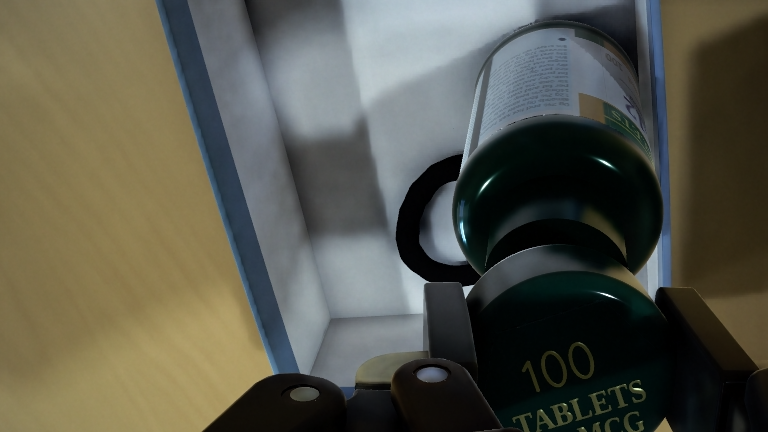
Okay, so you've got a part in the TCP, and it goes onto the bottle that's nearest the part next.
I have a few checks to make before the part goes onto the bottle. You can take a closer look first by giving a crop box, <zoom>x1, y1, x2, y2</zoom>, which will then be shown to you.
<zoom>340, 52, 720, 432</zoom>
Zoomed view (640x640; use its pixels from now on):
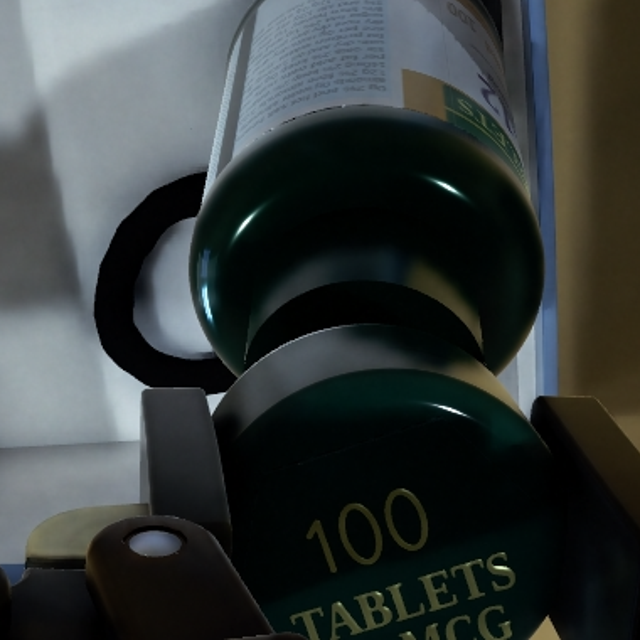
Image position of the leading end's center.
(361, 480)
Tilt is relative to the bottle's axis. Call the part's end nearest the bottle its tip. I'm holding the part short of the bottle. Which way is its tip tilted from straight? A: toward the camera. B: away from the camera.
B
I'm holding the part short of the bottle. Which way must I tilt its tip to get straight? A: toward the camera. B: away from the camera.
A
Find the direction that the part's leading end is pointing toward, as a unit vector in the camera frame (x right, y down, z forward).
[0.04, -0.29, 0.96]
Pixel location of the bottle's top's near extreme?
(362, 279)
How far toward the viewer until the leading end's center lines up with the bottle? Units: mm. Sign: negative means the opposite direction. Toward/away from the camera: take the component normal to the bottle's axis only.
0.1
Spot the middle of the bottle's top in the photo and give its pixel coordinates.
(362, 382)
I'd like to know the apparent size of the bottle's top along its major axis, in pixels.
245 px
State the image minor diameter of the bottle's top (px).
197 px
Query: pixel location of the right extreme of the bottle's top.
(487, 384)
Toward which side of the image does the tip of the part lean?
Left
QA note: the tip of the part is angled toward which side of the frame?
Left
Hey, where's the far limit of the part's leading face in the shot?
(367, 628)
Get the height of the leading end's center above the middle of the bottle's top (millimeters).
20.0 mm
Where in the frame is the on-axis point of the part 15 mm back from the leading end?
(382, 538)
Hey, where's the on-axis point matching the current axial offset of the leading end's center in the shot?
(363, 479)
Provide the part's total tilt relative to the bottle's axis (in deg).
16 degrees
